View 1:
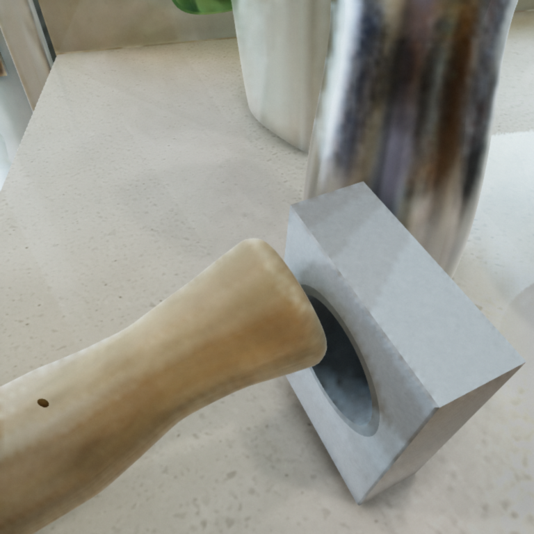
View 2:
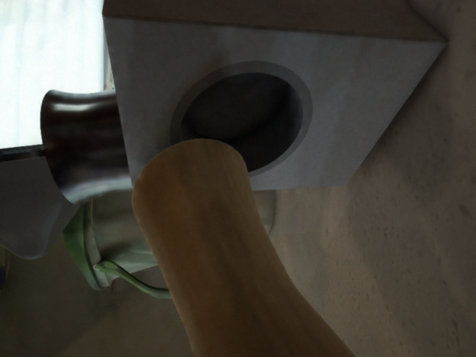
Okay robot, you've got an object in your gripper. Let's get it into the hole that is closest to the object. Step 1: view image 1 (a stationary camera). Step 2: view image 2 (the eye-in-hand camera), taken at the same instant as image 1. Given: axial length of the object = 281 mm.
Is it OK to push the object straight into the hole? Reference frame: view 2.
Not yet. Tilt the object's rear end 14° to the left, pivoting on its leading end. Move the object 21.8 mm to the right and 13.7 mm toward the viewer. Then slide it straight in.
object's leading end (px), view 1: [293, 292]
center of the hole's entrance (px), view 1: [330, 358]
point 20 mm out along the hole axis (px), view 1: [276, 382]
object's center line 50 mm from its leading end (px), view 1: [154, 375]
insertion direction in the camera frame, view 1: [0.90, -0.32, 0.31]
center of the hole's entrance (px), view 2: [242, 132]
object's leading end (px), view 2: [187, 180]
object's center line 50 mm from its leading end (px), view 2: [245, 314]
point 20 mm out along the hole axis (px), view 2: [254, 178]
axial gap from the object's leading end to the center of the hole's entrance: 5.9 mm
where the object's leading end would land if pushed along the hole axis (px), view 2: [186, 168]
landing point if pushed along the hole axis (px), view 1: [309, 286]
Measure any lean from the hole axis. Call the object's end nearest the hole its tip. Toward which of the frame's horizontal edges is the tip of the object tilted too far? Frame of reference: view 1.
Toward the top edge
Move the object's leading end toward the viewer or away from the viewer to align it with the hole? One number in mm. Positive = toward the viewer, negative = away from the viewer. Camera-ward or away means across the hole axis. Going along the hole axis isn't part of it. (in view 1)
-8.7
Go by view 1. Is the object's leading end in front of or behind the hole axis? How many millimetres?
in front, 8.7 mm
